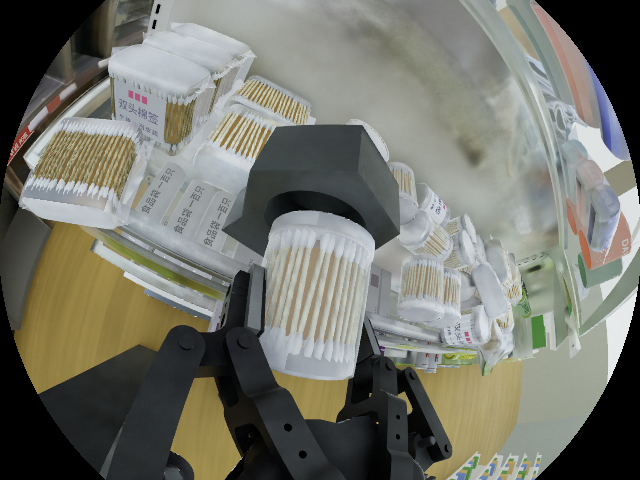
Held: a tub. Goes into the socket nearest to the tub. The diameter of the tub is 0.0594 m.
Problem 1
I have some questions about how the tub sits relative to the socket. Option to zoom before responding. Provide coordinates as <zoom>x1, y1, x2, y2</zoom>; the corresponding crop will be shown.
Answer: <zoom>180, 130, 430, 380</zoom>
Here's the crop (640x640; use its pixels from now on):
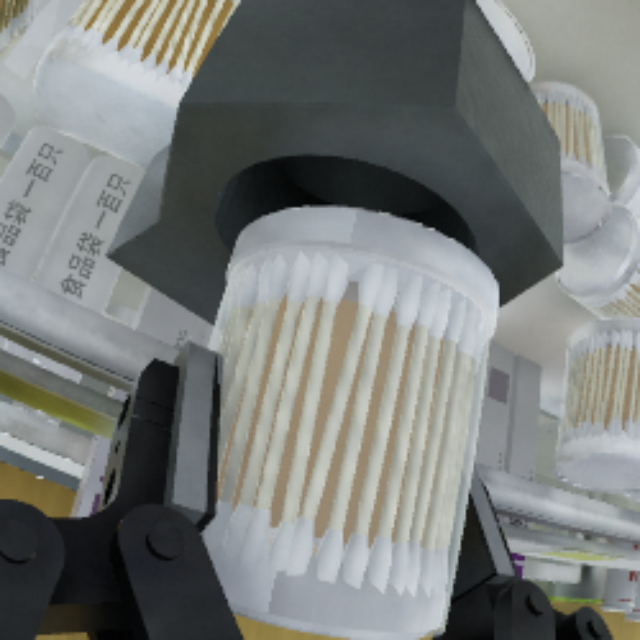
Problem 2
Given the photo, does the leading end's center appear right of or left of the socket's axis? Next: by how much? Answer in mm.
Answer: Right, 7 mm
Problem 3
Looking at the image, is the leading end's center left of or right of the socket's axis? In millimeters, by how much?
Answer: Right, 7 mm
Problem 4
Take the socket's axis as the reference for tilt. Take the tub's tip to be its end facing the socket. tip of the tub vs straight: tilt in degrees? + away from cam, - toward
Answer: -5°
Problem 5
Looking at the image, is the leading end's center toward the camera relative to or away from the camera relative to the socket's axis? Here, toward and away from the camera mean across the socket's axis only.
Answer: Away
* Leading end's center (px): (365, 279)
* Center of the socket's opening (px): (342, 248)
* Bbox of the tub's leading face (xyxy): [236, 203, 498, 332]
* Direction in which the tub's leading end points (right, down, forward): [0.19, -0.88, 0.42]
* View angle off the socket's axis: 57°
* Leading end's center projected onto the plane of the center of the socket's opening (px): (369, 260)
